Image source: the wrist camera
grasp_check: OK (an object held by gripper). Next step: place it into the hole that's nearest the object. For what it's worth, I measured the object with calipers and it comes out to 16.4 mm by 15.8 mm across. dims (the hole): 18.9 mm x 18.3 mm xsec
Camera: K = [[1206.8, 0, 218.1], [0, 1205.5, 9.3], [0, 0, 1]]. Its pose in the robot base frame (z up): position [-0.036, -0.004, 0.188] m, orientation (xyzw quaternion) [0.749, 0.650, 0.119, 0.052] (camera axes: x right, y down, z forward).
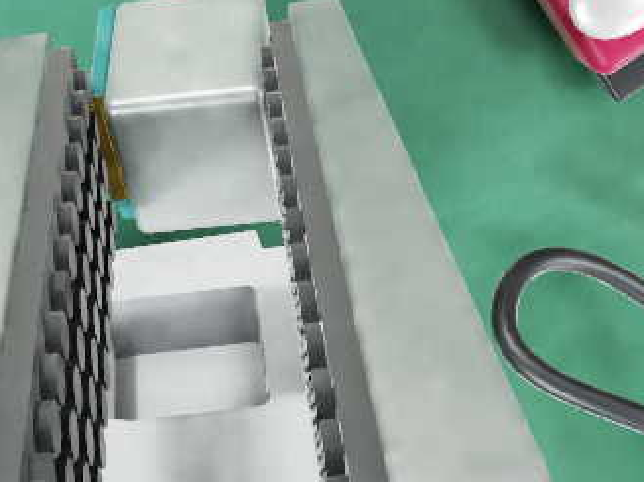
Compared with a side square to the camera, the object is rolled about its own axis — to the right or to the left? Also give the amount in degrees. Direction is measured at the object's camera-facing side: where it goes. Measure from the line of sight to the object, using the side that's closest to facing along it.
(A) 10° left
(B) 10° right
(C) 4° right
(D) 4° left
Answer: A

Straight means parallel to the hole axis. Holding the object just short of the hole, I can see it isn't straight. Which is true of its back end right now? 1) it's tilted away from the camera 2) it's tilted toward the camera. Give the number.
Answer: 2

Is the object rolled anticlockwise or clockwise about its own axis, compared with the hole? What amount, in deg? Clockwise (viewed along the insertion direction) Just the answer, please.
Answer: Clockwise, 5°

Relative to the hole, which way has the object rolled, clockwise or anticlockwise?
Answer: Clockwise

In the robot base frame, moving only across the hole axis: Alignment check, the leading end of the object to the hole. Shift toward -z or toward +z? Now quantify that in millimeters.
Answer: -z, 3.9 mm

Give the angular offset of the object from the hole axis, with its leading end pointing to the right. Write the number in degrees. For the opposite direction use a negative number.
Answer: 4

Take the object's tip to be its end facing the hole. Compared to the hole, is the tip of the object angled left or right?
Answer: Right.

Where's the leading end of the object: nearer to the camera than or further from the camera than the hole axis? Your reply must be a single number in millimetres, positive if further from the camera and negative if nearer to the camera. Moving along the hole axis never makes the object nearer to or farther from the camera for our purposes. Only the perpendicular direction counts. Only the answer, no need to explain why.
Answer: -4.0

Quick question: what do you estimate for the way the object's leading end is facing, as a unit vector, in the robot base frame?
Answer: [0.92, 0.08, -0.39]

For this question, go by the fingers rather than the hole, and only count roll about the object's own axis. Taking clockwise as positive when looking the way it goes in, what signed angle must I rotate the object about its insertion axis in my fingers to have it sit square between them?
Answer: -5°

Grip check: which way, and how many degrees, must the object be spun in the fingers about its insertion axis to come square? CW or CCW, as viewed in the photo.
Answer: CCW 5°

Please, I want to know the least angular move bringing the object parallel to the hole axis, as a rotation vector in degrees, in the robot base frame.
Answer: [-1, -4, -4]
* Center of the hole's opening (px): (182, 350)
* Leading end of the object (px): (205, 173)
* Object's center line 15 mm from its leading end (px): (180, 61)
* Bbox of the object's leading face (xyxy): [121, 112, 288, 239]
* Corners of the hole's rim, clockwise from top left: (103, 301), (255, 284), (270, 405), (102, 424)

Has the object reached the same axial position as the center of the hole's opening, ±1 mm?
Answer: No
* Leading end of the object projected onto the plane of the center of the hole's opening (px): (229, 370)
